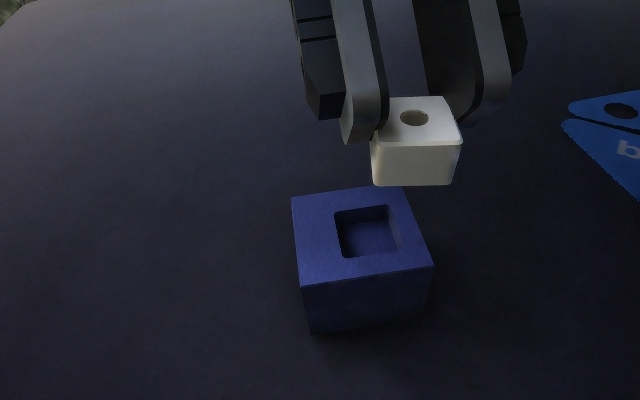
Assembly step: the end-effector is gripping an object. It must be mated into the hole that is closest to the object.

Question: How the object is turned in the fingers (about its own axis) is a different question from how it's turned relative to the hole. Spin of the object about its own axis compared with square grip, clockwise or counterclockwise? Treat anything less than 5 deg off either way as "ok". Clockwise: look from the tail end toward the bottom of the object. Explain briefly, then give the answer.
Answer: Across its bottom, its midline runs from (370, 162) to (444, 160)
Square in the fingers, that would run from (371, 166) to (442, 156)
So it's rolled about 9° clockwise
Final answer: Clockwise
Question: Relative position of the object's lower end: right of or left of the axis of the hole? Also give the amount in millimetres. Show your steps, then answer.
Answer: Bottom at (407, 161), hole at (367, 229)
Gap along the axis ≈ 27.4 mm
Pushed straight in, it lands at (398, 235)
Its miss has a component of 31.2 px right
Scale that way ≈ 3.56 px/mm
Offset = 31.2 / 3.56 = 8.8 mm
Final answer: Right, 8.8 mm
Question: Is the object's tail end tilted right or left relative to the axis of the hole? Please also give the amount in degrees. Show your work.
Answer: Bottom at (407, 161)
10 mm back along its center line: (413, 125)
If it were straight, that would be at (412, 125)
The difference has a component of 1.0 px right
At about 4.92 px/mm, that's 1.0 / 4.92 = 0.2 mm
Its tail end leans asin(0.2 / 10) = 1° that way, so its bottom points left
Final answer: Right, 1 deg
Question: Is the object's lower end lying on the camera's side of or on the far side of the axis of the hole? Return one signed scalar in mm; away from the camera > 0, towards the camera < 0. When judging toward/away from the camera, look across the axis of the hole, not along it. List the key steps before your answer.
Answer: Bottom at (407, 161), hole at (367, 229)
Gap along the axis ≈ 27.4 mm
Pushed straight in, it lands at (398, 235)
Its miss has a component of 3.2 px towards the camera
Scale that way ≈ 2.75 px/mm
Offset = 3.2 / 2.75 = 1.2 mm
Final answer: -1.2
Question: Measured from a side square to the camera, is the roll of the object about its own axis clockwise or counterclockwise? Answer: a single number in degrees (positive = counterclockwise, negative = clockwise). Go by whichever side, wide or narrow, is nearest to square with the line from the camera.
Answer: 13
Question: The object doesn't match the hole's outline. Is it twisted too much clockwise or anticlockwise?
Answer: clockwise
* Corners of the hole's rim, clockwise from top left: (332, 212), (388, 203), (405, 249), (342, 259)
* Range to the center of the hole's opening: 10.7 cm
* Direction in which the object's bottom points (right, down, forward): [0.06, 0.67, 0.74]
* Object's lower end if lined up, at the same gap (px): (369, 156)
